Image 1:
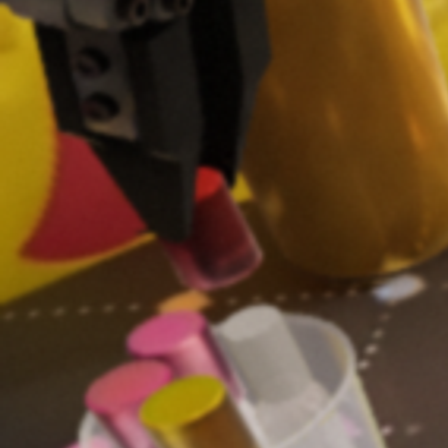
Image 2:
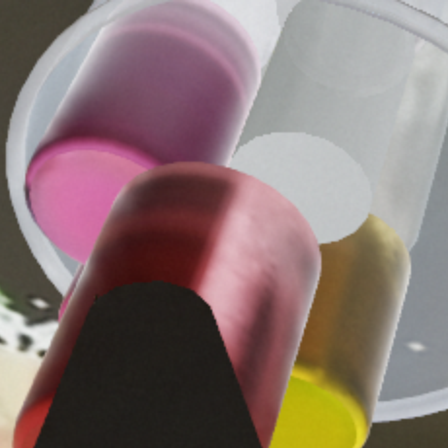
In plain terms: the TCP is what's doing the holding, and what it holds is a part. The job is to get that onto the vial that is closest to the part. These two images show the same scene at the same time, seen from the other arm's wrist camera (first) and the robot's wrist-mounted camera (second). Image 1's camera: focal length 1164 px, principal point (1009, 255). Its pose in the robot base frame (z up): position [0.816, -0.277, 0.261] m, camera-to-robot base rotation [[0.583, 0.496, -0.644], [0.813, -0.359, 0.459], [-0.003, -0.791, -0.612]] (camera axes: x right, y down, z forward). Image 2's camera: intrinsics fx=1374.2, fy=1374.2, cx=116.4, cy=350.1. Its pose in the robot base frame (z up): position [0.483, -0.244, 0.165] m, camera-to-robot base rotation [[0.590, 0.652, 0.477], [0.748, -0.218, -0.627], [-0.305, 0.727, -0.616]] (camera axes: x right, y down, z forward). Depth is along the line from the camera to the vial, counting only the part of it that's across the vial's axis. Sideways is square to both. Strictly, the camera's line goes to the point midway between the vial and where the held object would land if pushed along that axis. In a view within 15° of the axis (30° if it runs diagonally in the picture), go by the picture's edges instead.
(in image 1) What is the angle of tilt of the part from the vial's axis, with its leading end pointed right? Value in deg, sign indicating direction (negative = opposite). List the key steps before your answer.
Leading end at (222, 267)
10 mm back along its center line: (204, 233)
If it were straight, that would be at (204, 233)
The difference has a component of 0.1 px right
At about 5.12 px/mm, that's 0.1 / 5.12 = 0.0 mm
Its rear end leans asin(0.0 / 10) = 0° that way
Answer: 0

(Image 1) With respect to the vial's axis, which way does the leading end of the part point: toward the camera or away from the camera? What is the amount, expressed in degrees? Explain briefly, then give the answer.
If it were straight, the part would be seen about 59° from end-on
It's seen about 59° from end-on
Its rear end leans 59 - 59 = 0°
Answer: 0°

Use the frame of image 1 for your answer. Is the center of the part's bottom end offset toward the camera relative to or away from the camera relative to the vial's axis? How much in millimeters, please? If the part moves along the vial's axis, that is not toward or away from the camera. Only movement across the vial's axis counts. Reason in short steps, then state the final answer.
Image 1: leading end at (222, 267), vial at (250, 322)
Image 2: leading end at (213, 246), vial at (298, 189)
Let g be the gap along the axis, d the offset away from image 1's camera, and s the offset to the right in image 1
s ≈ 0.1 mm
In image 1 it looks 14.3 mm out along the axis: 0.84 g + 0.55 d = 14.3
In image 2 it looks 6.1 mm out along the axis: 0.68 g - 0.45 d - 0.57 s = 6.1
Solving: g = 13.1 mm, d = 6.1 mm
Answer: away, 6.1 mm
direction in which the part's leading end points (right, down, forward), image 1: [0.00, 0.79, 0.61]
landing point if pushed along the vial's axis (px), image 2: (254, 139)
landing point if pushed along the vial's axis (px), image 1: (244, 309)

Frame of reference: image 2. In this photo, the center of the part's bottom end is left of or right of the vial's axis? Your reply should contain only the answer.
left
